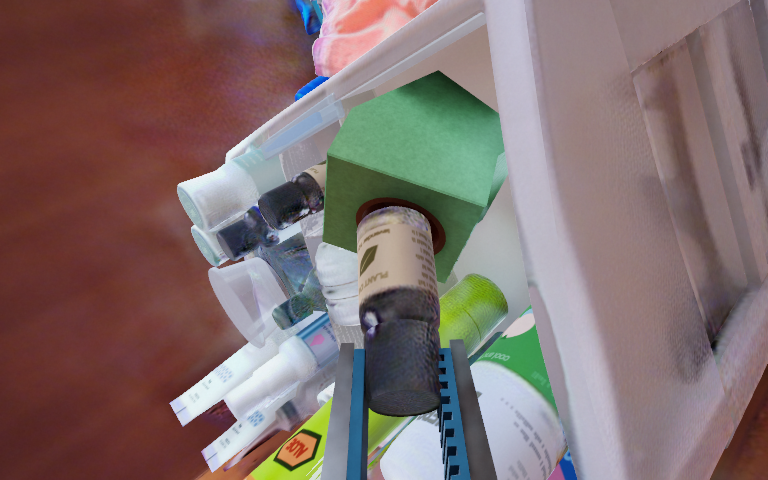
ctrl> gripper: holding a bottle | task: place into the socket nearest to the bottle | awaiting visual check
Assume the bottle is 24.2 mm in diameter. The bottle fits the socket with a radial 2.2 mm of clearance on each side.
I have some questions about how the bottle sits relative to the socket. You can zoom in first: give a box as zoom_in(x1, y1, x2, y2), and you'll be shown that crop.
zoom_in(160, 50, 590, 480)
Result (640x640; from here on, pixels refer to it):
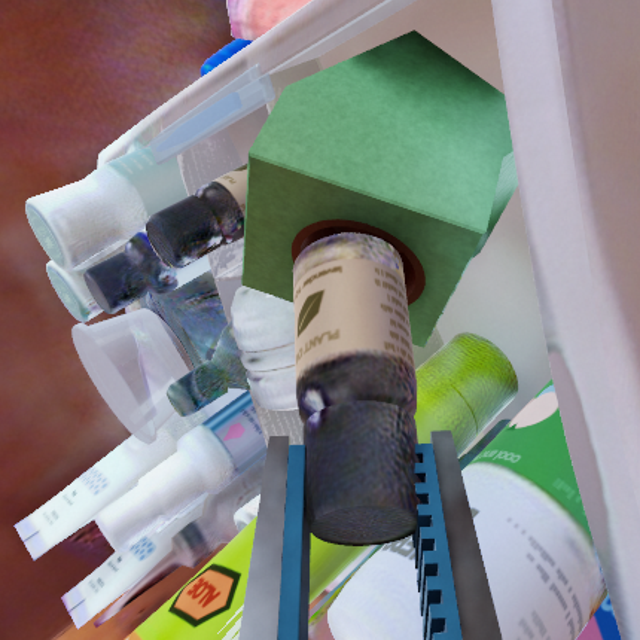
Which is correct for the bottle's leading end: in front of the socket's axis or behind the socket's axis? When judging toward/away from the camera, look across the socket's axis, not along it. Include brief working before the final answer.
Leading end at (347,266), socket at (356,268)
Gap along the axis ≈ 6.4 mm
Pushed straight in, it lands at (355,245)
Its miss has a component of 21.4 px toward the viewer
Scale that way ≈ 2.63 px/mm
Offset = 21.4 / 2.63 = 8.1 mm
Answer: In front
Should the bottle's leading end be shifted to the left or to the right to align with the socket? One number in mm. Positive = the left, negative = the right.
-2.2
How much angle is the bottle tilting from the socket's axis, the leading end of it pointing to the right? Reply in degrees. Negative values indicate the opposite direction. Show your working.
Leading end at (347,266)
50 mm back along its center line: (363,481)
If it were straight, that would be at (268,475)
The difference has a component of 89.7 px to the right
At about 5.66 px/mm, that's 89.7 / 5.66 = 15.8 mm
Its rear end leans asin(15.8 / 50) = 18° that way, so its leading end points to the left
Answer: -18
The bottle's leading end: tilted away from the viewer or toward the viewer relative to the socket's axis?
Away
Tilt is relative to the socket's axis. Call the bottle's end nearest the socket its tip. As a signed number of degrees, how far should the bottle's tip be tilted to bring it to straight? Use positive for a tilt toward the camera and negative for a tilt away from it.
+7°
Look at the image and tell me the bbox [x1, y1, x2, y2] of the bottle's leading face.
[293, 228, 401, 299]
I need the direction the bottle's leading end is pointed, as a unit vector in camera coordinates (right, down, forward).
[-0.04, -0.77, 0.64]
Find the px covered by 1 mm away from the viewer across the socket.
2.5
